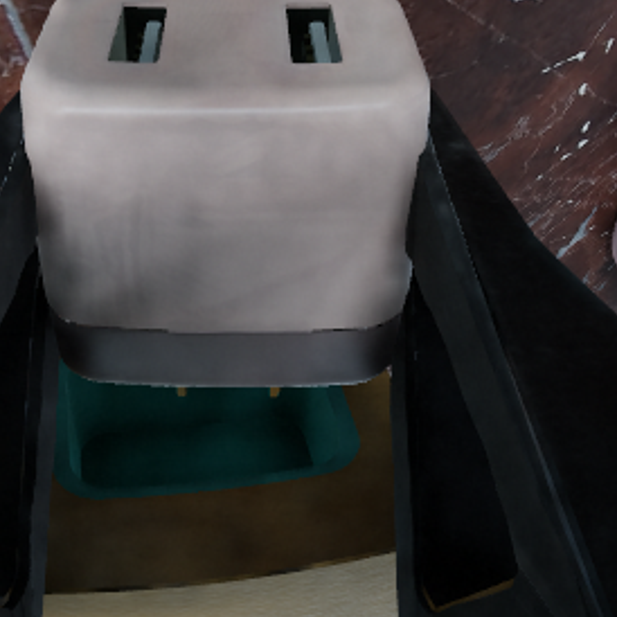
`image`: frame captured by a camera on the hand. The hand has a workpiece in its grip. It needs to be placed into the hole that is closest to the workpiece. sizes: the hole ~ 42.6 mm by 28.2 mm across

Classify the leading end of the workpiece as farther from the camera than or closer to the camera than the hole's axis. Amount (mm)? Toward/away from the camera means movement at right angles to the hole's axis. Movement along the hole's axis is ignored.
7 mm closer
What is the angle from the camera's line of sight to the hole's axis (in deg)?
34
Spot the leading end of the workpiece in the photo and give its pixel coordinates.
[228, 384]
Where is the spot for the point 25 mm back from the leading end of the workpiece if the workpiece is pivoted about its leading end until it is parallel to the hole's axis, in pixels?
[232, 271]
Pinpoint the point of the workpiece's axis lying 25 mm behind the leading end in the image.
[227, 272]
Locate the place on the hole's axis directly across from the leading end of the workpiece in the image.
[199, 346]
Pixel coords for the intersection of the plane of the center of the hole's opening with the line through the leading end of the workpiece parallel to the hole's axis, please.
[225, 448]
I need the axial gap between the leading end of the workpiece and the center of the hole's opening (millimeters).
19
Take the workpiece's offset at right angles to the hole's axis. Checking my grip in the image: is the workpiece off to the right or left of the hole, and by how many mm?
Right, 4 mm
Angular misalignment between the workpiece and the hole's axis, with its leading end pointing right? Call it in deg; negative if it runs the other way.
+1
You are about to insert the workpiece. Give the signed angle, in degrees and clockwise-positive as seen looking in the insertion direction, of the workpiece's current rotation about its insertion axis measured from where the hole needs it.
+10°
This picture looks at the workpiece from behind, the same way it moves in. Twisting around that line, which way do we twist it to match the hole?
Counterclockwise.
